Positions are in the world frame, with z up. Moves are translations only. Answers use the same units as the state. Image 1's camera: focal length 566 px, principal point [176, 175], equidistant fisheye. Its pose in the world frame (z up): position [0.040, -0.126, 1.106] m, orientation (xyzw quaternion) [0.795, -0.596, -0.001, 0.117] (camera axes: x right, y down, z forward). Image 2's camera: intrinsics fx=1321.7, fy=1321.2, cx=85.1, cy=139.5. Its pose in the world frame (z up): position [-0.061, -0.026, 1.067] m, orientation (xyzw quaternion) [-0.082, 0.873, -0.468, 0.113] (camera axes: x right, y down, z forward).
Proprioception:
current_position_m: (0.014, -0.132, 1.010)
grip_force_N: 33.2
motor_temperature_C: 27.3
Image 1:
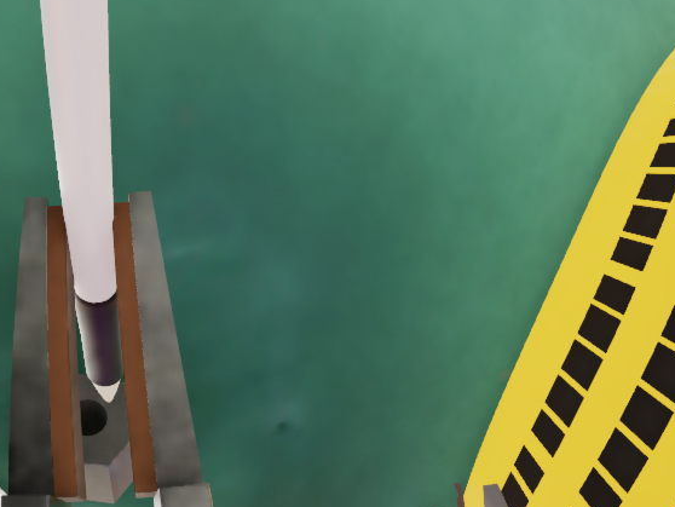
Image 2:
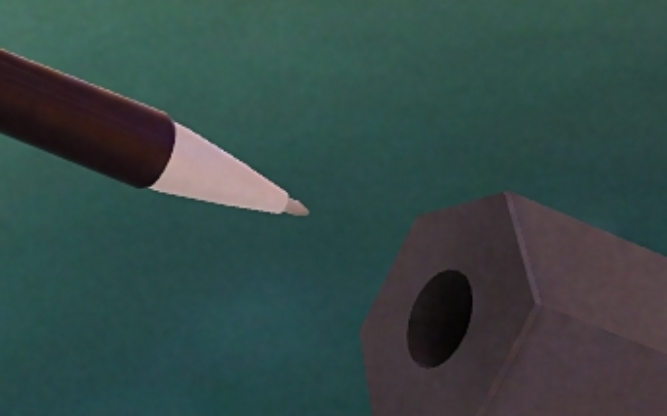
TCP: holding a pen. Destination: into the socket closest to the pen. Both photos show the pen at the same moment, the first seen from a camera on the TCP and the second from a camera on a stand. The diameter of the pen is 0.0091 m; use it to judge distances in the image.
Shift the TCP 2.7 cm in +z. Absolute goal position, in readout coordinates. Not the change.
(0.014, -0.132, 1.037)

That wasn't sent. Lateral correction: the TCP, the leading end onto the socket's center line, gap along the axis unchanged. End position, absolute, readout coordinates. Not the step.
(0.013, -0.125, 1.008)
